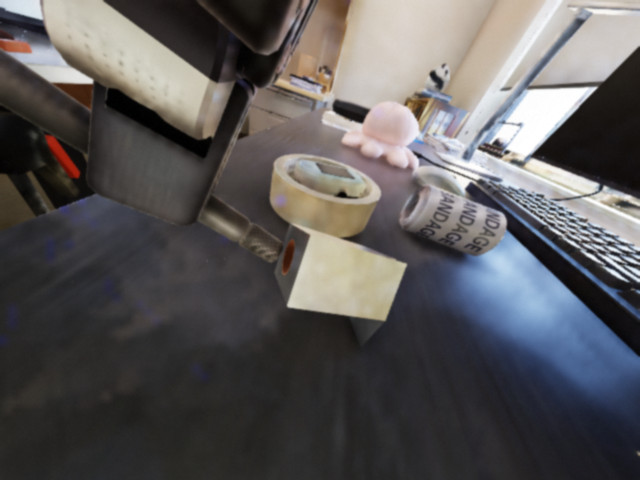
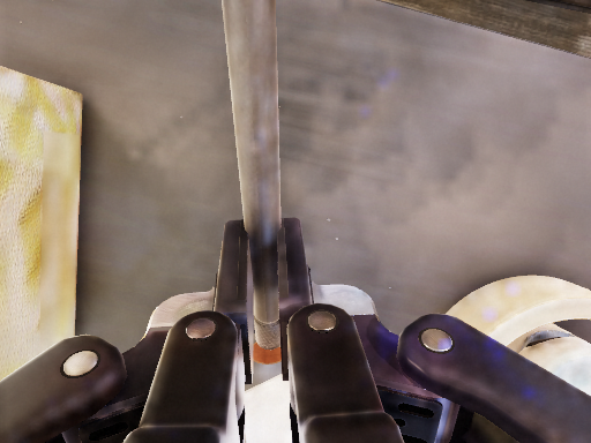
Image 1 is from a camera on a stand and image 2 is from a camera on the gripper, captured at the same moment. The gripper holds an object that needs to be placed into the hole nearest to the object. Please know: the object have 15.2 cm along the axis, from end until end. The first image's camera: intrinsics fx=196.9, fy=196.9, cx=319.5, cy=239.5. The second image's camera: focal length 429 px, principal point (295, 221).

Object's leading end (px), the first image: (276, 252)
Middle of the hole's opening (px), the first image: (287, 256)
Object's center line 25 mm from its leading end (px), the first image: (214, 213)
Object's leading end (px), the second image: (269, 339)
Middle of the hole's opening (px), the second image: (269, 350)
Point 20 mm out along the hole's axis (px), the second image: (265, 298)
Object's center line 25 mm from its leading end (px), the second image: (266, 291)
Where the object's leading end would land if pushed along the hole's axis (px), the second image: (270, 351)
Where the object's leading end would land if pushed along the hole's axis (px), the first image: (288, 255)
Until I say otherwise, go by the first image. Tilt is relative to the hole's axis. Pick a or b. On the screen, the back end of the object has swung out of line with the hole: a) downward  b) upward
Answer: b
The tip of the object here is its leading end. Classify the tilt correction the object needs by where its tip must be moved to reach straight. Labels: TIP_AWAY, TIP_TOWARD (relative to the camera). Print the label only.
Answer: TIP_TOWARD
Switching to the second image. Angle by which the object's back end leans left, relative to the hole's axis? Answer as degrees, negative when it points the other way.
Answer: -1
